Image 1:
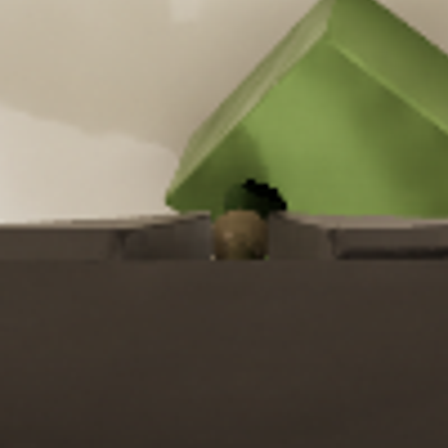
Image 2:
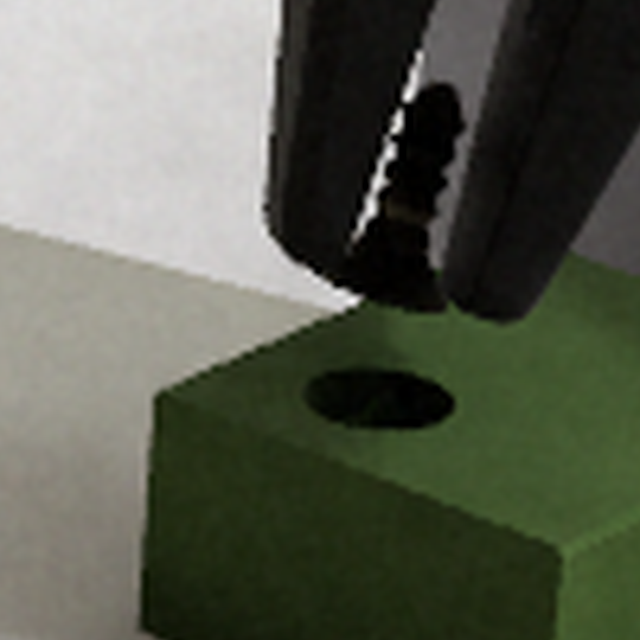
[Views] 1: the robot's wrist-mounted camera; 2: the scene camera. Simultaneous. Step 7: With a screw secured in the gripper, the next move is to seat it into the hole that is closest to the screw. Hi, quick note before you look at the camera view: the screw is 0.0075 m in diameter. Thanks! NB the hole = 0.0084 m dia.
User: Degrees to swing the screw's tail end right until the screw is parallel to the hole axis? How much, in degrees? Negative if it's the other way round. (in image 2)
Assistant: -12
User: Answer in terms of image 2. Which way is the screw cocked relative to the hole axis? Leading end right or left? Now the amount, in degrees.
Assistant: Left, 12 degrees
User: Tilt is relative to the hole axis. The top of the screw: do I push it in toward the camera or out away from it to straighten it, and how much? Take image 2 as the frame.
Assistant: In toward the camera, 15 degrees
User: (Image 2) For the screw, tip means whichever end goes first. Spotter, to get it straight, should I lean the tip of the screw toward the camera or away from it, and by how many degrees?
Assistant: Away from the camera, 15°
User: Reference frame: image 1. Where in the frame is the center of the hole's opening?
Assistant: (255, 208)
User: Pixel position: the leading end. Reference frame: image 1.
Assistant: (240, 238)
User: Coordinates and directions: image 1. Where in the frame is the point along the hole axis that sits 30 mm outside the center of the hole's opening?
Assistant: (194, 392)
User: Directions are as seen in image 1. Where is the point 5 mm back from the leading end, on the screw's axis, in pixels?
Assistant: (240, 257)
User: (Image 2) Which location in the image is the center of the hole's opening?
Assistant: (378, 398)
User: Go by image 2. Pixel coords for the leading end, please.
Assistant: (377, 296)
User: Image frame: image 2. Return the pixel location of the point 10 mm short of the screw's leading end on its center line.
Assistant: (433, 119)
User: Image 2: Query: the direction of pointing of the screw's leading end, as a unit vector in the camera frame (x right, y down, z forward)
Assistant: [-0.29, 0.94, 0.18]
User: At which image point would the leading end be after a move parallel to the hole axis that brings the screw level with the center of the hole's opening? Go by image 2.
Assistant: (368, 396)
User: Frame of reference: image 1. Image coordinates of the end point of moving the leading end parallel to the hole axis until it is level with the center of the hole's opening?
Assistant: (250, 206)
